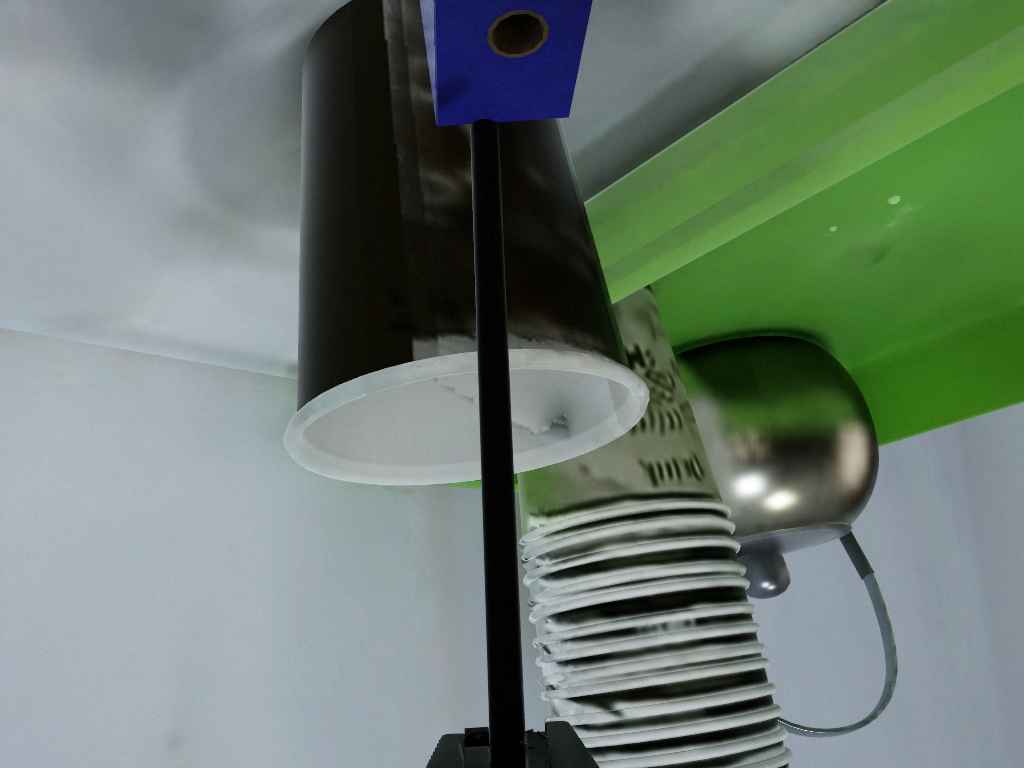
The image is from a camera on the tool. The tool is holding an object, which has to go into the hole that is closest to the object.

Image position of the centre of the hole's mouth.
(517, 34)
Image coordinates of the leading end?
(484, 127)
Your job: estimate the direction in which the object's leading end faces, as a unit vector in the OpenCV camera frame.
[-0.04, -0.95, 0.32]
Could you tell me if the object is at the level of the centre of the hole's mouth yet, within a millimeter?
no
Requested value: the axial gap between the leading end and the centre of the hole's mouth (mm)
10.5 mm
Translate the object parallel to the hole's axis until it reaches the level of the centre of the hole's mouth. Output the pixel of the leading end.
(475, 72)
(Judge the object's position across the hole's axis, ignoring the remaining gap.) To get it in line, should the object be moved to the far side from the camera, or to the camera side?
To the camera side, 5.9 mm.
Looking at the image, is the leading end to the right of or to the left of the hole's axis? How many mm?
left, 7.2 mm
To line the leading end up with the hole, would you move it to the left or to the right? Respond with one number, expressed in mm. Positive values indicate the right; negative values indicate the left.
7.2
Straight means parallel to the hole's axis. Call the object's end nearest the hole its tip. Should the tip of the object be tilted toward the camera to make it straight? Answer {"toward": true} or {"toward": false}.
{"toward": false}
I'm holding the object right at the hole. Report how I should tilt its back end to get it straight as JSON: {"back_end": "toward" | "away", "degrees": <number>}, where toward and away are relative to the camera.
{"back_end": "toward", "degrees": 2}
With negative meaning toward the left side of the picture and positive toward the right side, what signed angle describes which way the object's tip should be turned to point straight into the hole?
-6°
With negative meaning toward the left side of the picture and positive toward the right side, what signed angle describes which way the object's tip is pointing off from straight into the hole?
+6°
